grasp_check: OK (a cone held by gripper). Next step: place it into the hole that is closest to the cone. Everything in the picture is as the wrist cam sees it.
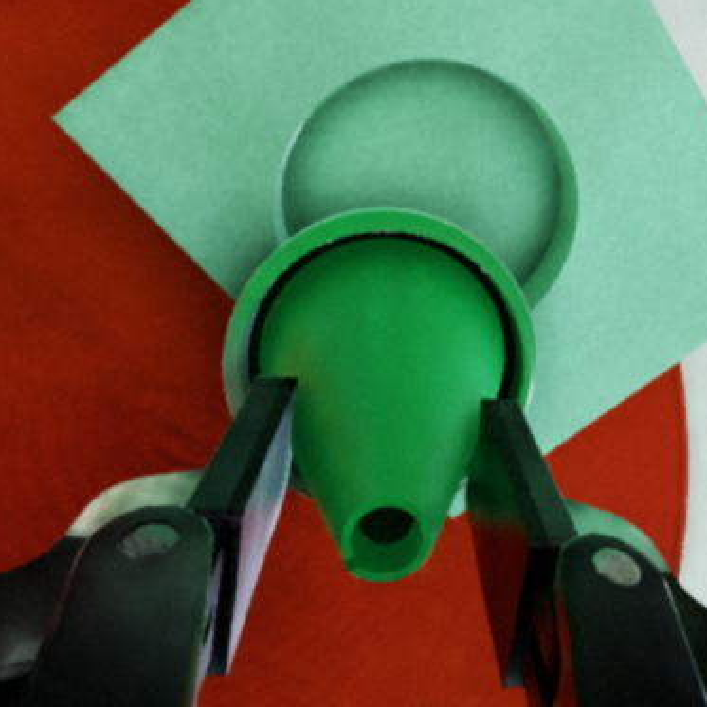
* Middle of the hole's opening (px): (430, 217)
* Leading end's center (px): (384, 353)
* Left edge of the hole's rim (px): (277, 241)
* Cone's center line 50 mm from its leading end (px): (385, 460)
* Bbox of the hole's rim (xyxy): [274, 59, 578, 352]
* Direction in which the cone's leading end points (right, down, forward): [-0.11, -0.13, 0.99]
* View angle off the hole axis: 17°
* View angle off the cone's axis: 19°
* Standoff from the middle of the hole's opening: 9.0 mm
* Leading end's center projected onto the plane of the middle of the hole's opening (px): (383, 336)
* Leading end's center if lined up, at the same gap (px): (434, 229)
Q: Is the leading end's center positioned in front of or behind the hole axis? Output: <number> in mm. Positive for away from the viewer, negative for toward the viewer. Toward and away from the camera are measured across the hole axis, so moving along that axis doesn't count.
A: 29.0
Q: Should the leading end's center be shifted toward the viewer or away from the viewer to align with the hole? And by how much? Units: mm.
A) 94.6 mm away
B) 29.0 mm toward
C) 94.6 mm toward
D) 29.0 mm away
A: B
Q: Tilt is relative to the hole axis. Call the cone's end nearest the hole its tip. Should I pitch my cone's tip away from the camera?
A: No.
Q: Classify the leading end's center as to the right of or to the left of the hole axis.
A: Left
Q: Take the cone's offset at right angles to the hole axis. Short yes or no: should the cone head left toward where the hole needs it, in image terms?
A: No
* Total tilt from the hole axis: 10°
